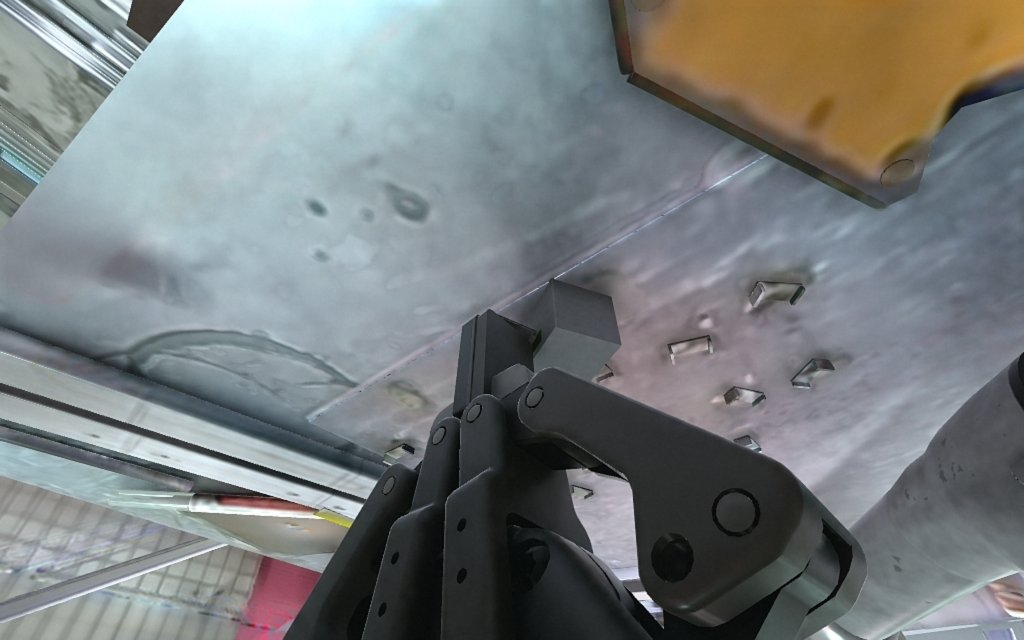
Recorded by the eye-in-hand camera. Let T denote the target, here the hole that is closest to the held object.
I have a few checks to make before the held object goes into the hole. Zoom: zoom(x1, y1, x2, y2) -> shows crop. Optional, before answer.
zoom(490, 300, 590, 400)
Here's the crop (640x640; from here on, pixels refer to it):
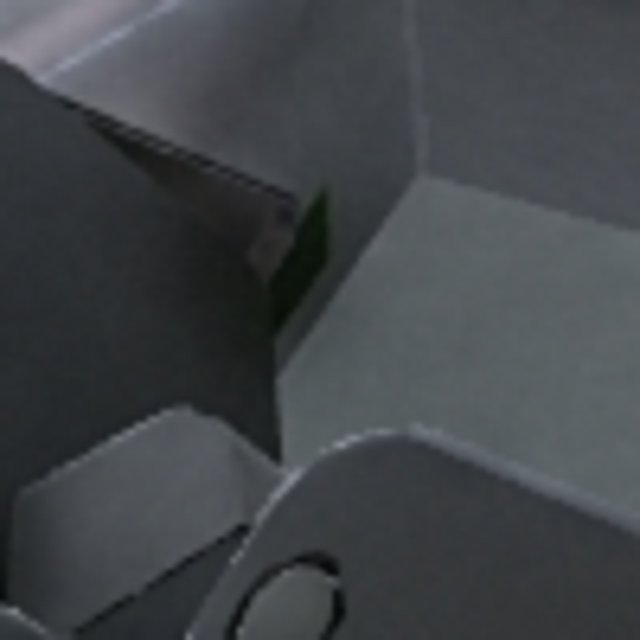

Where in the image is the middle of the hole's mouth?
(290, 277)

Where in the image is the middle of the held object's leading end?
(266, 268)

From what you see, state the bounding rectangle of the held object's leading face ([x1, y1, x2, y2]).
[231, 194, 302, 342]

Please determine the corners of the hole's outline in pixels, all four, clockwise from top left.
(324, 185), (329, 258), (255, 367), (253, 294)

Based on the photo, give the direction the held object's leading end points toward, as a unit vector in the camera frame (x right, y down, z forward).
[0.91, 0.39, 0.17]

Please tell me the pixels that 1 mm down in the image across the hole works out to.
18.5

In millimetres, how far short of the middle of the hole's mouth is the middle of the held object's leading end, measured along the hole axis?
2.6 mm

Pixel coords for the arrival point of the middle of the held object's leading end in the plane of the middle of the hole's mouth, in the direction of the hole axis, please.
(311, 280)

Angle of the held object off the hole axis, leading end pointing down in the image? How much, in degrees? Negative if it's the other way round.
8

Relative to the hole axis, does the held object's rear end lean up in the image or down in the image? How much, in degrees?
up, 8°

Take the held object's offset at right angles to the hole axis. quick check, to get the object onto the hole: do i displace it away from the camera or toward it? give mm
away from the camera, 3.5 mm

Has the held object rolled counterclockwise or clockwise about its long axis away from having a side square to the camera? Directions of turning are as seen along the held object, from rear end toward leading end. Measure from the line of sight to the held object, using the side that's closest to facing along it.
clockwise

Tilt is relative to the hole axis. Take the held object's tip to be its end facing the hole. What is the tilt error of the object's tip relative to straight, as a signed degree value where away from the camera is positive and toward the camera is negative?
-5°

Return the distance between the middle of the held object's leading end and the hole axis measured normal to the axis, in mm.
3.5 mm
